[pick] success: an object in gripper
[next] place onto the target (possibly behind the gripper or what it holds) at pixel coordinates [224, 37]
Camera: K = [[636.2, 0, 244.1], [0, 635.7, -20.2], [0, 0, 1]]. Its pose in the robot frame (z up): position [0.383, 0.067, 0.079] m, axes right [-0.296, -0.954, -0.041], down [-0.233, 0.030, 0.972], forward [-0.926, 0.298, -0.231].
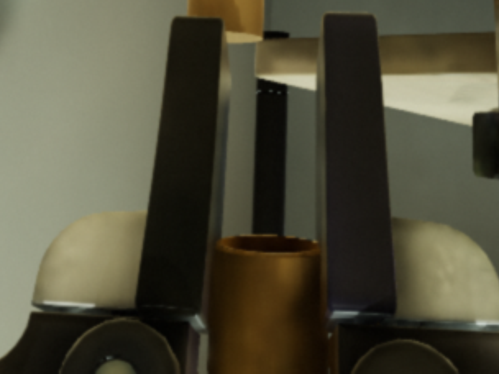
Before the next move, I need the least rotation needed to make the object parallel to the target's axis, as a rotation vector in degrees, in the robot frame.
[-1, 0, 0]
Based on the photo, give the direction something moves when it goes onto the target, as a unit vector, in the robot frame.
[0.00, 0.00, -1.00]
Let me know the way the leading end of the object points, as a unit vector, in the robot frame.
[0.00, 0.01, -1.00]
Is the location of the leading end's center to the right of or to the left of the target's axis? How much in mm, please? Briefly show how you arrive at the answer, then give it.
Leading end at (269,243), target at (224,37)
Gap along the axis ≈ 27.8 mm
Pushed straight on, it lands at (276,34)
Its miss has a component of 51.4 px right
Scale that way ≈ 6.85 px/mm
Offset = 51.4 / 6.85 = 7.5 mm
Answer: Right, 7.5 mm
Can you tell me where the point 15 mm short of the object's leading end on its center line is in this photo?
(267,370)
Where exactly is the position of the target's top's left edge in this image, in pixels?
(185,35)
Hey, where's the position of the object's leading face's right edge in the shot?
(327,245)
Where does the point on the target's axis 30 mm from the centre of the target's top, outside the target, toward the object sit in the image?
(213,251)
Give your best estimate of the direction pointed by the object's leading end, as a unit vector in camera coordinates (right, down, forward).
[0.03, -0.97, 0.23]
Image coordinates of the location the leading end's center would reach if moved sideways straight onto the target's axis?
(214,234)
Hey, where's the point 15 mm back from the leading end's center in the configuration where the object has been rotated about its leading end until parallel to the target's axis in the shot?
(265,370)
